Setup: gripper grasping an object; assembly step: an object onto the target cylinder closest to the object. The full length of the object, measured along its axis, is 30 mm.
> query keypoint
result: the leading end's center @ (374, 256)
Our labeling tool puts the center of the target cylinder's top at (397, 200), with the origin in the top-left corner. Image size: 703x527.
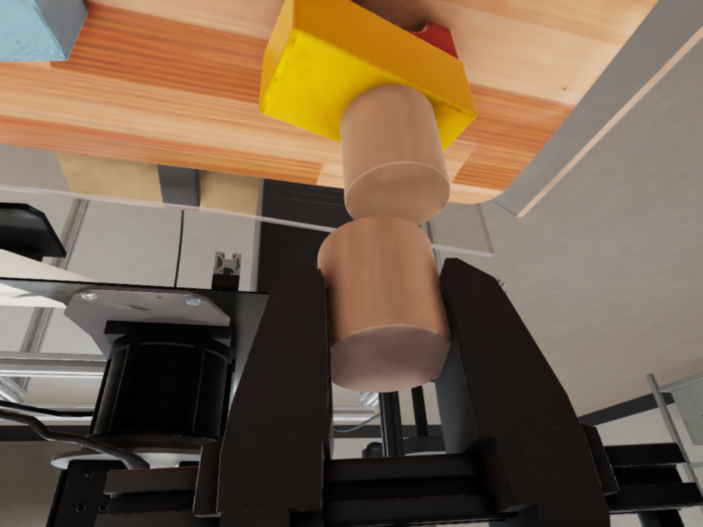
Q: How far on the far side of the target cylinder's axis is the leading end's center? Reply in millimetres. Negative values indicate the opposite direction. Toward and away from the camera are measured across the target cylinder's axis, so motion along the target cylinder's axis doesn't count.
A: 1.7
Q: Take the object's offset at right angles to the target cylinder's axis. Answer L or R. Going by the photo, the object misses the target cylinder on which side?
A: L
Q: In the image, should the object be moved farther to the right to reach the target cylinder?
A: Yes
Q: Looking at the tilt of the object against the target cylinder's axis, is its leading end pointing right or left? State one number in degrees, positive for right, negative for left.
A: -2
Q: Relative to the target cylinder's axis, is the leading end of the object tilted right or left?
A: Left
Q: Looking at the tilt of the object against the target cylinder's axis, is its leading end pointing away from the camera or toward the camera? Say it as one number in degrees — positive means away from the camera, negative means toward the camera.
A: 10
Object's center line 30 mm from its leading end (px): (387, 362)
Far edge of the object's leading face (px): (380, 290)
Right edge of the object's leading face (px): (431, 248)
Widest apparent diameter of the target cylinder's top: 107 px
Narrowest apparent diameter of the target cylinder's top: 67 px
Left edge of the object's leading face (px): (318, 264)
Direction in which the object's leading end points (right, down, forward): [-0.06, -0.75, 0.66]
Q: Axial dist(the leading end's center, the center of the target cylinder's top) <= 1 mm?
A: No
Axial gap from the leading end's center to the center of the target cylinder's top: 15.8 mm
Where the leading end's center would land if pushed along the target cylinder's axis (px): (370, 207)
